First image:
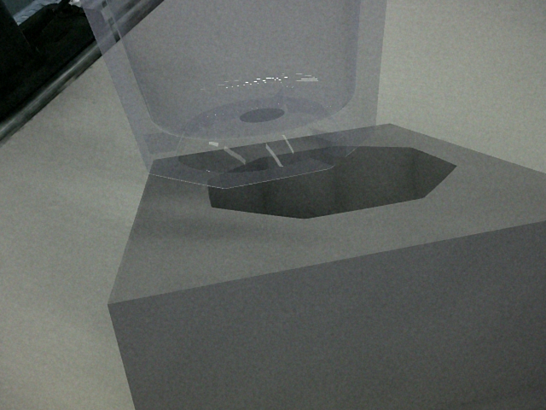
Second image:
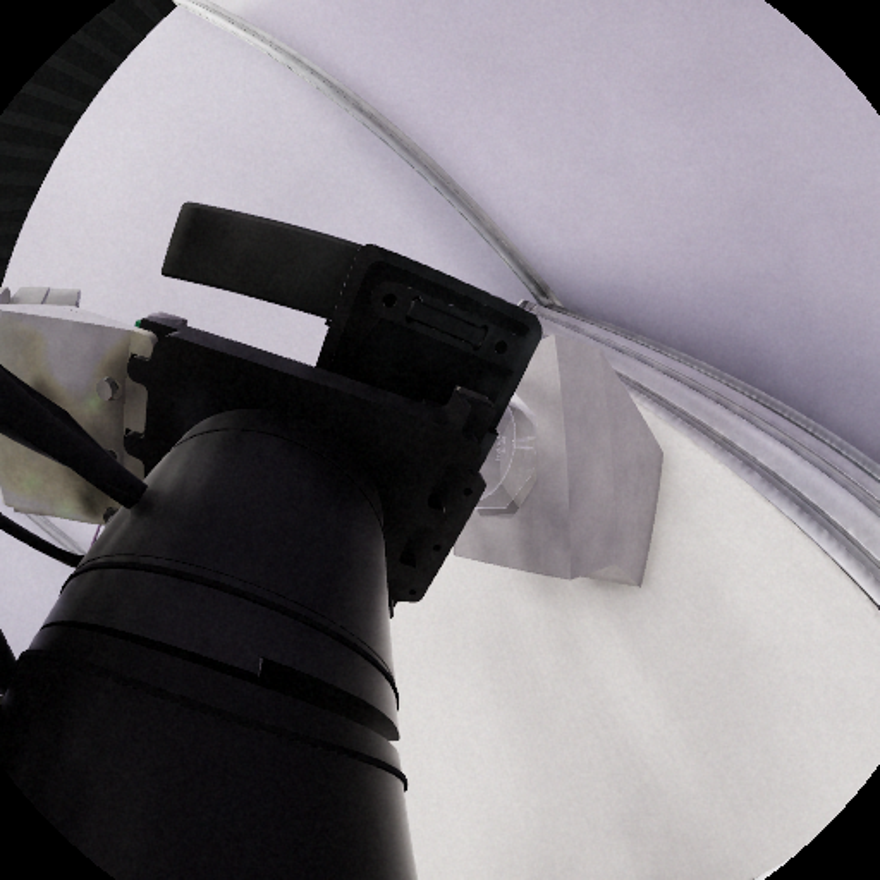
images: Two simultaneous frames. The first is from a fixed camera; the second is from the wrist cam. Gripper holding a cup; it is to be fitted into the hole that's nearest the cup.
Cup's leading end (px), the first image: (257, 138)
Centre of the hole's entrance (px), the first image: (324, 173)
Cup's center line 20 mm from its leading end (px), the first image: (247, 67)
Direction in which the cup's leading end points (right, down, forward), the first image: [0.12, 0.88, 0.46]
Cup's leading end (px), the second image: (494, 450)
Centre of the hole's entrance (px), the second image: (493, 457)
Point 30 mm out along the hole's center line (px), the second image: (450, 457)
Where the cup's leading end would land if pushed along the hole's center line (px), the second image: (514, 450)
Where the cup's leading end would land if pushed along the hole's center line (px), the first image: (263, 185)
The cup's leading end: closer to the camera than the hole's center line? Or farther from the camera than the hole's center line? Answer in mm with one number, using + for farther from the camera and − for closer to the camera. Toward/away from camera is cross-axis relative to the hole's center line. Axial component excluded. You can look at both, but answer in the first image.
-5.8
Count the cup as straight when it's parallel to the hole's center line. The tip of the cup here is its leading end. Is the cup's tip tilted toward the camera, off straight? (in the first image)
No.
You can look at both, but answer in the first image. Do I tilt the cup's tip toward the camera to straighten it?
Yes.
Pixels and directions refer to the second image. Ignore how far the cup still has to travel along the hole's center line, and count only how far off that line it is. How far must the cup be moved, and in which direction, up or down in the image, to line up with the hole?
4.2 mm down
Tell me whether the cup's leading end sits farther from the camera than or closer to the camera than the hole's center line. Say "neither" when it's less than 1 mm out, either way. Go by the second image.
Closer
